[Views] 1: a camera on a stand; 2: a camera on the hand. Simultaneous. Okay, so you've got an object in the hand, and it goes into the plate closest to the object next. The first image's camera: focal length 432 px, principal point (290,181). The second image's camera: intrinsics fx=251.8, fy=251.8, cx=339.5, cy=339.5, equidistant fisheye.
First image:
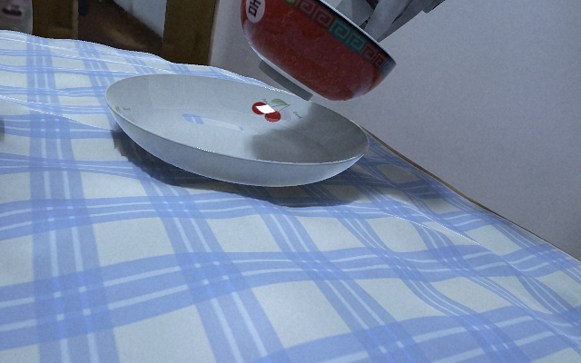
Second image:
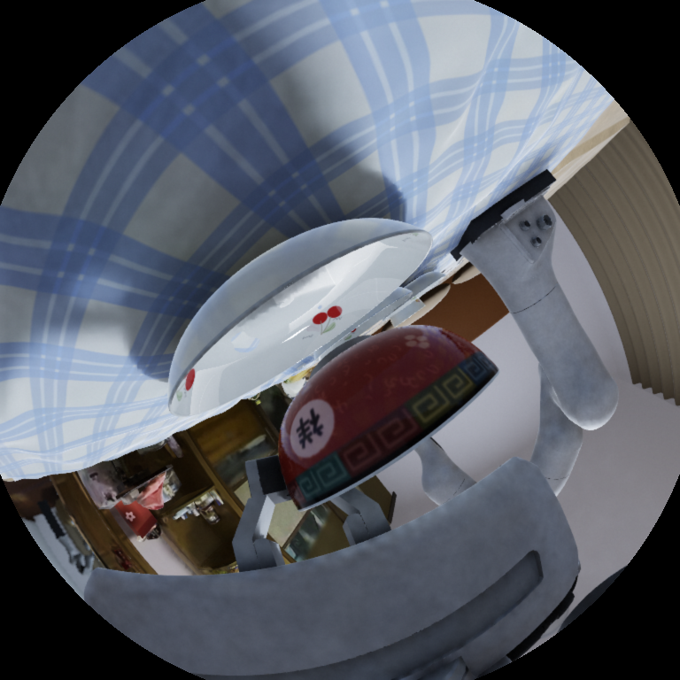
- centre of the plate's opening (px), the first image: (244,110)
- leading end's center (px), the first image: (283,83)
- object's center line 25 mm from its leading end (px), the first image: (303,53)
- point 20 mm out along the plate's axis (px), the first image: (249,83)
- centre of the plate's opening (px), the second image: (309,336)
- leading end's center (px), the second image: (344,362)
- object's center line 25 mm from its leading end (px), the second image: (370,399)
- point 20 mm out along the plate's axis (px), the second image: (327,362)
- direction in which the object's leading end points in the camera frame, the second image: [-0.52, -0.73, 0.45]
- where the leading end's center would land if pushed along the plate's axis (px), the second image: (317,323)
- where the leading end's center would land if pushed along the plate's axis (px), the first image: (276,118)
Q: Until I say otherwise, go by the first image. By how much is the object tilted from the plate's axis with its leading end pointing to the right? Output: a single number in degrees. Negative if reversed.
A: -21.6
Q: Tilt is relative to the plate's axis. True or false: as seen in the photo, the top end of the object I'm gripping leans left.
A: False
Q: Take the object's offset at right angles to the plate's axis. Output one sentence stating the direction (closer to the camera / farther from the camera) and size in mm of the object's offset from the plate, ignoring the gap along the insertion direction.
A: The object is 4.1 mm closer to the camera.
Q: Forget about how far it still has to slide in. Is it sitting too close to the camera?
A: Yes
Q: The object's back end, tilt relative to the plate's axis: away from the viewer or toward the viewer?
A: away
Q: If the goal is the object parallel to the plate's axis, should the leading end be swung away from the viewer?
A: yes
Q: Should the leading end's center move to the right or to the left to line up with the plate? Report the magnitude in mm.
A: 24.2 mm left
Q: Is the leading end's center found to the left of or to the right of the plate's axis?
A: right
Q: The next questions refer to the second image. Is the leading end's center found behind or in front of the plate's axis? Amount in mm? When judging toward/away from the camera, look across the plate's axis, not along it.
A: 23.1 mm in front
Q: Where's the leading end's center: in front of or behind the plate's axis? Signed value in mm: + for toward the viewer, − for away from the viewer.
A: +23.1
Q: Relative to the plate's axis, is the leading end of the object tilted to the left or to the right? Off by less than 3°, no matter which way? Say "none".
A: none
